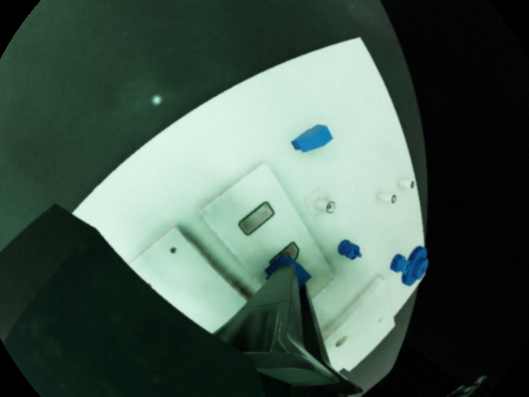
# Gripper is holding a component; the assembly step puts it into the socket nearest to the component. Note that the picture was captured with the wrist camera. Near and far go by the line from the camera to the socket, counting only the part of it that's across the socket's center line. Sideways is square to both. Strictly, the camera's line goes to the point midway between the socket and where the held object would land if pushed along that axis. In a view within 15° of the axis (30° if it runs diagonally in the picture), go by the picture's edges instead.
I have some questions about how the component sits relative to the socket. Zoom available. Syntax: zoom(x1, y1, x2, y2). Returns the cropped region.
zoom(220, 210, 320, 310)
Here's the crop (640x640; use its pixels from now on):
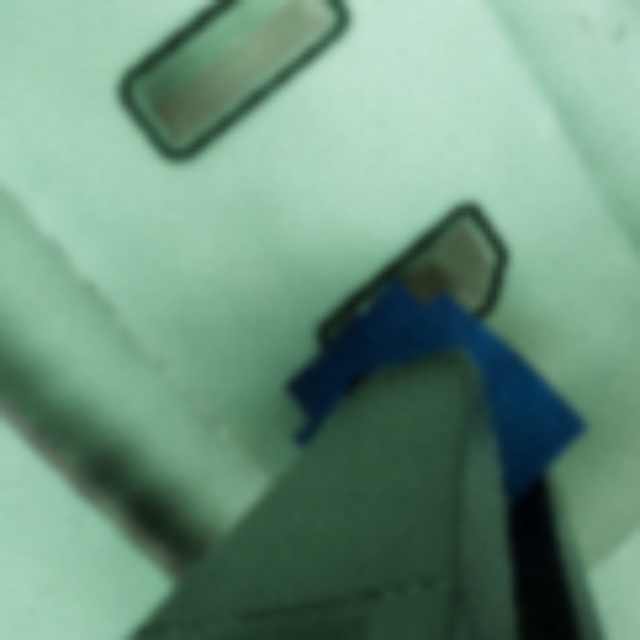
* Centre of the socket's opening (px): (422, 305)
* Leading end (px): (360, 353)
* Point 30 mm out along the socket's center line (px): (574, 436)

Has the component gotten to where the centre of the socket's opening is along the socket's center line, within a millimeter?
Yes
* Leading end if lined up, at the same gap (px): (423, 306)
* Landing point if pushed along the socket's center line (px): (359, 352)
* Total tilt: 1 deg
